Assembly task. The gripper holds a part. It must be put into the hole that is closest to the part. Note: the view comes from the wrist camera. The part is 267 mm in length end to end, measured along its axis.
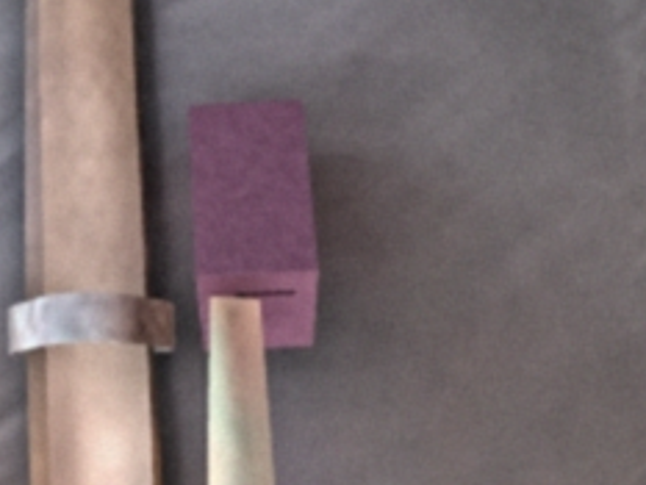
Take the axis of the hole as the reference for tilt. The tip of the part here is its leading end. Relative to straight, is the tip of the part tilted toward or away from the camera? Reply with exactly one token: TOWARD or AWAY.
AWAY
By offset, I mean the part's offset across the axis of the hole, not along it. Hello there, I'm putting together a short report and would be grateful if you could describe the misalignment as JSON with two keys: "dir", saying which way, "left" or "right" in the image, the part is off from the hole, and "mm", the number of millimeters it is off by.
{"dir": "left", "mm": 7.3}
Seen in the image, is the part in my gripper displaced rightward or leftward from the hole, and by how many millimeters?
Leftward, 7.3 mm
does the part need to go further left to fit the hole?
no
